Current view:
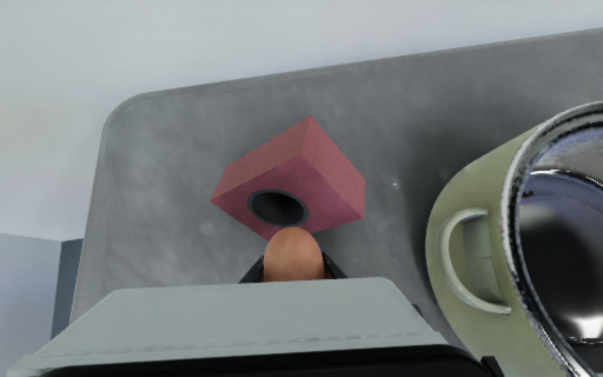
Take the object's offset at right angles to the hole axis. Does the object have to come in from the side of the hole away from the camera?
No
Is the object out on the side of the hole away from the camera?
No
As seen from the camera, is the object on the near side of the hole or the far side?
near
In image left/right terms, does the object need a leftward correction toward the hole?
Yes
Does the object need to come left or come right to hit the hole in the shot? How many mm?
Left, 14.2 mm
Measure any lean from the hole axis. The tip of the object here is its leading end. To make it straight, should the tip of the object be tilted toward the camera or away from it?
The tip should be tilted 11° away from the camera.
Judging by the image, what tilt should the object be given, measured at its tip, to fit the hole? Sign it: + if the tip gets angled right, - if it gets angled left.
14°
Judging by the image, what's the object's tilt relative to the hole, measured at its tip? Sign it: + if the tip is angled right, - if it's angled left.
-14°
